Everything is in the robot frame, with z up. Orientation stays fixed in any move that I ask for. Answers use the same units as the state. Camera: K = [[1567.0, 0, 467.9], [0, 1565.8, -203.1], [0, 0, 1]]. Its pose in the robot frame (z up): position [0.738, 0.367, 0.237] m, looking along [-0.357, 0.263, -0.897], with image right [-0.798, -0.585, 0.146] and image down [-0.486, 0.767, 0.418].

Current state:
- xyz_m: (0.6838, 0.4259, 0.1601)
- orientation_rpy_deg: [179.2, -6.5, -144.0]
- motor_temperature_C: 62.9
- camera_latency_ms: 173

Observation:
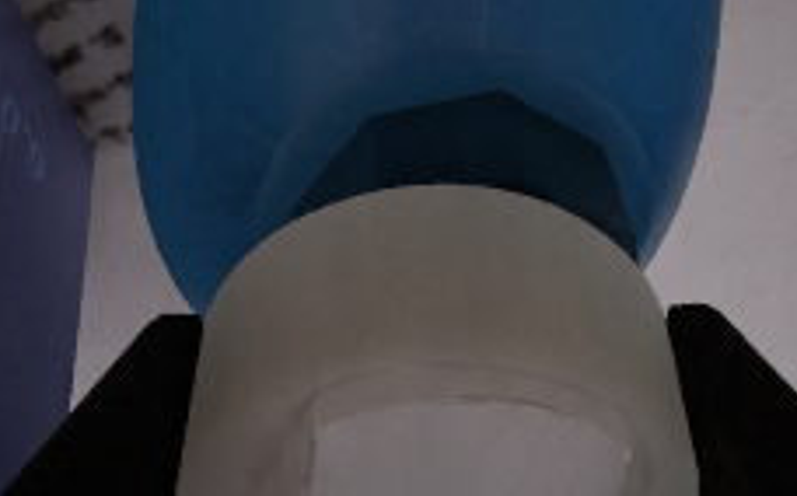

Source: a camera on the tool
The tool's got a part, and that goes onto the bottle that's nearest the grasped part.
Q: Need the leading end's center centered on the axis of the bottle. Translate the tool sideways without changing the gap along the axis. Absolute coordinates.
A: (0.6775, 0.4273, 0.1601)
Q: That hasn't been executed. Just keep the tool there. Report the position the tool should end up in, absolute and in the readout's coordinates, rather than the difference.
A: (0.6838, 0.4259, 0.1601)
